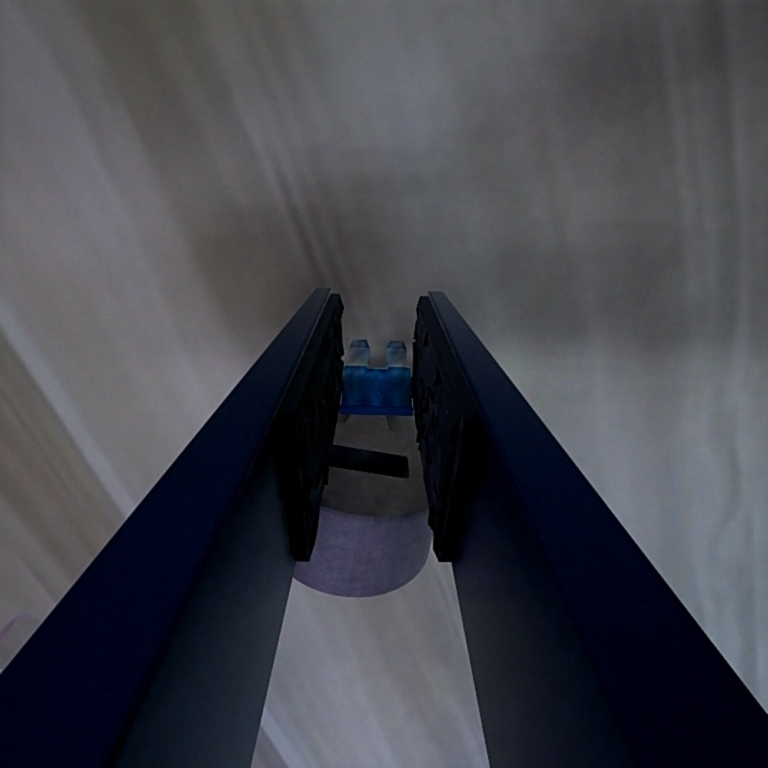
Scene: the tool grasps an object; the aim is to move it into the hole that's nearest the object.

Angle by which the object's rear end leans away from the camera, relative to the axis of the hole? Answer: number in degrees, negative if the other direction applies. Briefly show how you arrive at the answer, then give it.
If it were straight, the object would be seen about 67° from end-on
It's seen about 76° from end-on
Its rear end leans 76 - 67 = 9° farther from the camera, so its leading end points closer to the camera
Answer: +9
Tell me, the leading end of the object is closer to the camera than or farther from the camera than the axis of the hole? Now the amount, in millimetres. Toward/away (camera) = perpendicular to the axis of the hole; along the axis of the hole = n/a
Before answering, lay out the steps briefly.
Leading end at [376, 412], hole at [362, 459]
Gap along the axis ≈ 12.3 mm
Pushed straight in, it lands at [369, 454]
Its miss has a component of 6.8 px farther from the camera
Scale that way ≈ 1.9 px/mm
Offset = 6.8 / 1.9 = 3.6 mm
Answer: 3.6 mm farther
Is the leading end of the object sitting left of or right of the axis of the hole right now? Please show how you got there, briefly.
Leading end at [376, 412], hole at [362, 459]
Gap along the axis ≈ 12.3 mm
Pushed straight in, it lands at [369, 454]
Its miss has a component of 5.8 px right
Scale that way ≈ 3.75 px/mm
Offset = 5.8 / 3.75 = 1.5 mm
Answer: right
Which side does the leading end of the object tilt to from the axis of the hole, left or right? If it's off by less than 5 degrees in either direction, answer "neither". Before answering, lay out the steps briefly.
Leading end at [376, 412]
10 mm back along its center line: [377, 374]
If it were straight, that would be at [382, 376]
The difference has a component of 5.5 px left
At about 3.93 px/mm, that's 5.5 / 3.93 = 1.4 mm
Its rear end leans asin(1.4 / 10) = 8° that way, so its leading end points right
Answer: right
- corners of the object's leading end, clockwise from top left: [340, 409], [411, 411], [413, 416], [338, 414]
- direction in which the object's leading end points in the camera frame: [-0.03, 0.99, 0.17]
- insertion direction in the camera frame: [-0.17, 0.94, 0.31]
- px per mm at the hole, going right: 3.8
